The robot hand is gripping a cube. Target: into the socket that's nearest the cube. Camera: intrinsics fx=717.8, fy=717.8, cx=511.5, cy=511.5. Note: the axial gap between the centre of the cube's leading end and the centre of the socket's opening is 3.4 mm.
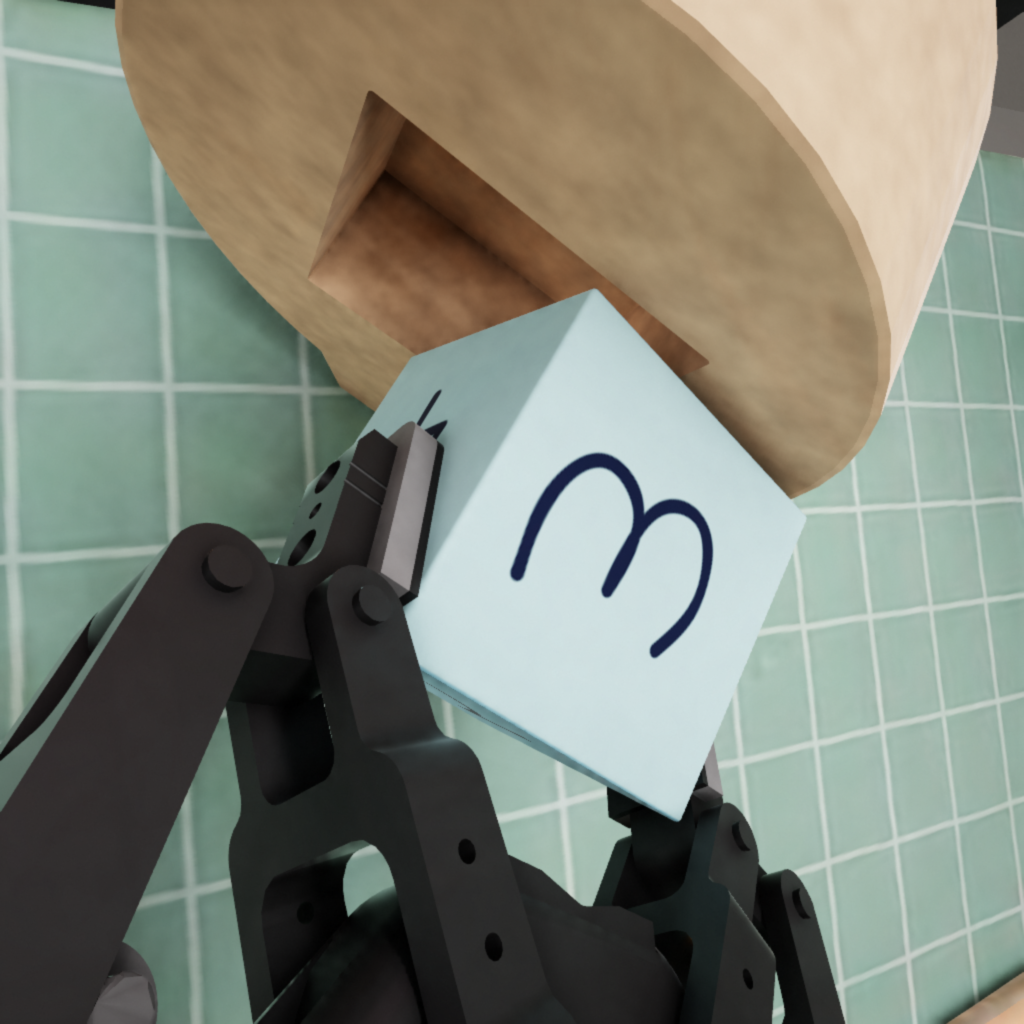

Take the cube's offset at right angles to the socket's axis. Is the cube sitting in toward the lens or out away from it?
out

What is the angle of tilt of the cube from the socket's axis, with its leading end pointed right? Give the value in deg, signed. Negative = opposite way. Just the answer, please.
1

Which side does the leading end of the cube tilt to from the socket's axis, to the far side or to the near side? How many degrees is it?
0°

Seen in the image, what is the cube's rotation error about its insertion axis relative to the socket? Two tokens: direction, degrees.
clockwise 12

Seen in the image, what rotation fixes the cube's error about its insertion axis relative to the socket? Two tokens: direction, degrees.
anticlockwise 12

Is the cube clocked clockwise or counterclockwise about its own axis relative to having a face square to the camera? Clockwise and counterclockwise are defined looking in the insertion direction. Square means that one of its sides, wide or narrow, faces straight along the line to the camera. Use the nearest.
Clockwise

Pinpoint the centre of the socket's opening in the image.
(478, 314)

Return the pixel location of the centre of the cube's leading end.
(593, 429)

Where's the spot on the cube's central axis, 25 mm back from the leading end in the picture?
(543, 523)

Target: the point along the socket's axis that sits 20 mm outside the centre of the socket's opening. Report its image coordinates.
(431, 392)

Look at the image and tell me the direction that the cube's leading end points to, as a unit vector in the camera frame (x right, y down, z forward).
[0.47, -0.83, 0.29]

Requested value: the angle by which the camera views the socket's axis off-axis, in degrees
61

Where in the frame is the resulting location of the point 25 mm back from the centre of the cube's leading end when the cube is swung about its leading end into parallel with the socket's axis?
(545, 524)

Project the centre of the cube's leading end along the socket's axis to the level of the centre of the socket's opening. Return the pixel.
(600, 417)

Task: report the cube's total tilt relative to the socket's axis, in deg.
1
